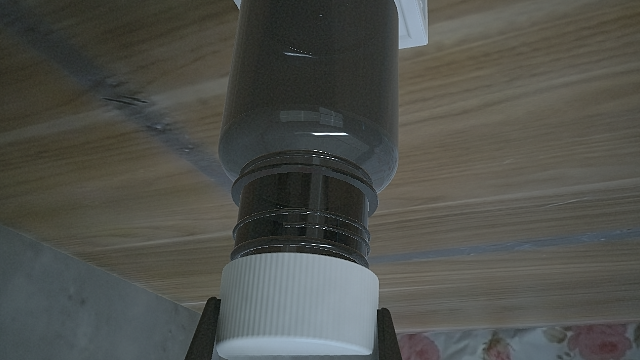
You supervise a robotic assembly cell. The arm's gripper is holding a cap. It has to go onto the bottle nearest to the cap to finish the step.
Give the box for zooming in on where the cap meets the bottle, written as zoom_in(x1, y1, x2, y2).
zoom_in(170, 130, 400, 360)
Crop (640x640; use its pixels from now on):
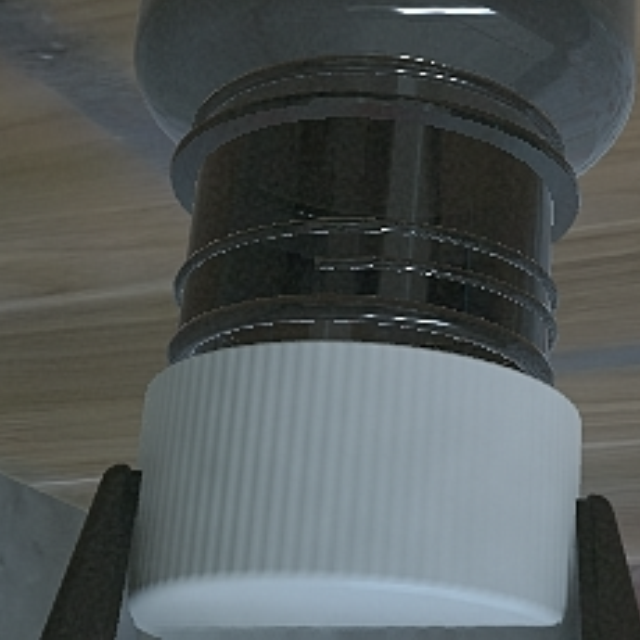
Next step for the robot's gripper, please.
Shift the cap 0.2 cm nearer to the camera. Then slide it straight on.
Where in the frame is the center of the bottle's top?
(359, 386)
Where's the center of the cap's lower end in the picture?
(363, 413)
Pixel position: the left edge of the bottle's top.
(163, 371)
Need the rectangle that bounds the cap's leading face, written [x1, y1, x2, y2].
[145, 339, 580, 473]
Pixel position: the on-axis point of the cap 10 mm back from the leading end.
(355, 529)
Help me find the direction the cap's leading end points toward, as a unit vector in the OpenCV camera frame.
[0.05, -0.89, 0.44]
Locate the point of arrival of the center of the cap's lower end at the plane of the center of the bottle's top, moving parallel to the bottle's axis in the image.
(364, 394)
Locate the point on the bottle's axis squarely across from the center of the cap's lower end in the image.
(358, 405)
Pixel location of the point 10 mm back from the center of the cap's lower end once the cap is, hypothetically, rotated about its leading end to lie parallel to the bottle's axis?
(354, 529)
